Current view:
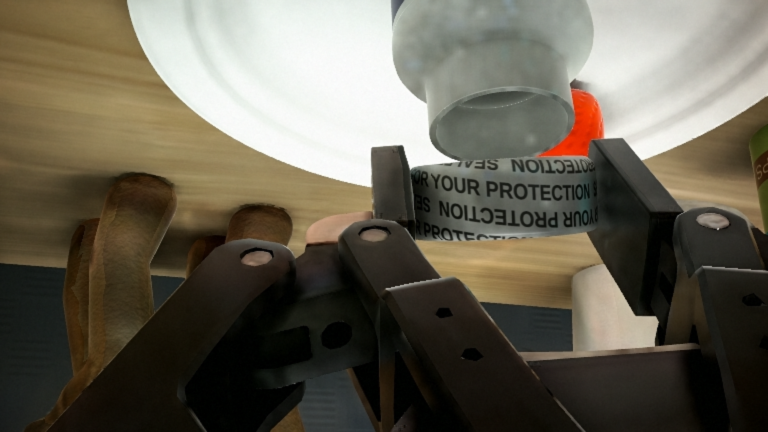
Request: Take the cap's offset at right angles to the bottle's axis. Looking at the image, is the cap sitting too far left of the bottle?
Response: Yes
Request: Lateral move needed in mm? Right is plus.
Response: 1.5 mm
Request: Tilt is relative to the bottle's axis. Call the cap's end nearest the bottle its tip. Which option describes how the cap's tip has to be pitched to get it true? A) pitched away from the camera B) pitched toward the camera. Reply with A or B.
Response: A
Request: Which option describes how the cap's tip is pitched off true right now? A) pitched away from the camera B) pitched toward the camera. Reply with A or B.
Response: B
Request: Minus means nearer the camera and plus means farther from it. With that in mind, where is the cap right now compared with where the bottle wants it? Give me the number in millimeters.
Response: -3.7 mm
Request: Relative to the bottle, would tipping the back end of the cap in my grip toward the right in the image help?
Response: Yes
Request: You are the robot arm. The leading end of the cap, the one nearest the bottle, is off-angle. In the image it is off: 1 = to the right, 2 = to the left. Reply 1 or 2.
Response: 1
